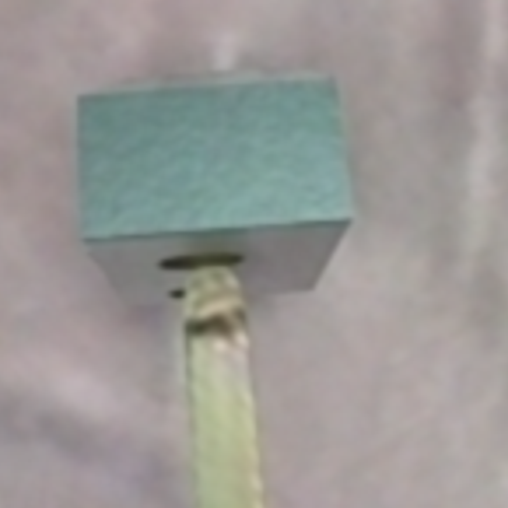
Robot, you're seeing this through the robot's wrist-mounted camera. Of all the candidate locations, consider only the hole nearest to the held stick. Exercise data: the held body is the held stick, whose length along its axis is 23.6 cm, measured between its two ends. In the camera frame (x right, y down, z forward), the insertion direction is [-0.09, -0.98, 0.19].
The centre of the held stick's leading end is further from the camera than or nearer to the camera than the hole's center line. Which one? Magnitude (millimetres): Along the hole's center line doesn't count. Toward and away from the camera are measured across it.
Unclear from this view: probably between 13.0 mm nearer and 3.0 mm further. A closer look or another angle would help.
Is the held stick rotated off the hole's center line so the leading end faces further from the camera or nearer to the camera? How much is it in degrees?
further, 11°
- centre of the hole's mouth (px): (200, 261)
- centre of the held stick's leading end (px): (210, 271)
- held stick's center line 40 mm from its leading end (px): (224, 438)
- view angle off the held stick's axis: 66°
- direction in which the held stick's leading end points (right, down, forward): [-0.10, -0.92, 0.38]
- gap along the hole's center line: 2.6 mm
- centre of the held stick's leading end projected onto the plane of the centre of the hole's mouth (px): (210, 261)
